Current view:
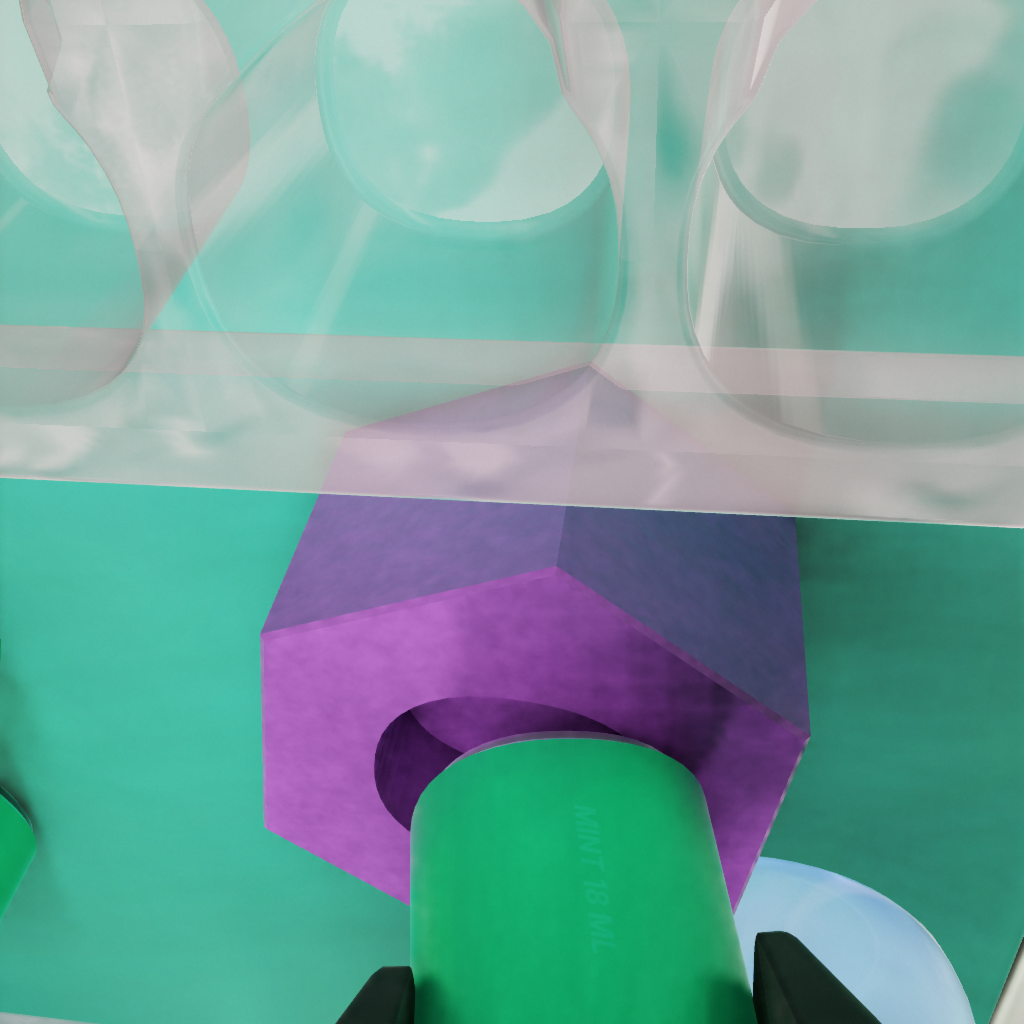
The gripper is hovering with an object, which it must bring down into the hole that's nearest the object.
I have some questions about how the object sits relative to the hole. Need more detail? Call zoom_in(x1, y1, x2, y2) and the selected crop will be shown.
zoom_in(270, 434, 860, 1024)
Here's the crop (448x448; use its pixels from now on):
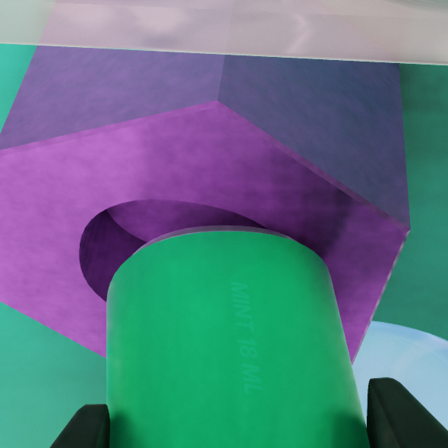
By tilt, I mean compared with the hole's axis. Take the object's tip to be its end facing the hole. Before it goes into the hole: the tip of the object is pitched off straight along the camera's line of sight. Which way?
Away from the lens
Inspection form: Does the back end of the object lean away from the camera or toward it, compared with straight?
The back end leans 1.8° toward the camera.
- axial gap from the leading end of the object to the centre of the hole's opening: 3.5 mm
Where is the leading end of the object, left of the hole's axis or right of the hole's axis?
right
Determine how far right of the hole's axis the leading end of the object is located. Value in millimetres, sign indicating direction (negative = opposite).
4.5
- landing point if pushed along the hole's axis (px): [218, 255]
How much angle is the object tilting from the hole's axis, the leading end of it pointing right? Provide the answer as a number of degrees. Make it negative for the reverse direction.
-11.4
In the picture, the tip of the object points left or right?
left
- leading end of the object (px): [216, 274]
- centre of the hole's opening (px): [184, 269]
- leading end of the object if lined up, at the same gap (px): [181, 288]
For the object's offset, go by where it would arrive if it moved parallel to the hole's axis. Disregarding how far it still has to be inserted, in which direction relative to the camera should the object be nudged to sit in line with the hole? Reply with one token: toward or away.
away
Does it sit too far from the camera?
No.
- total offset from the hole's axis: 6.3 mm
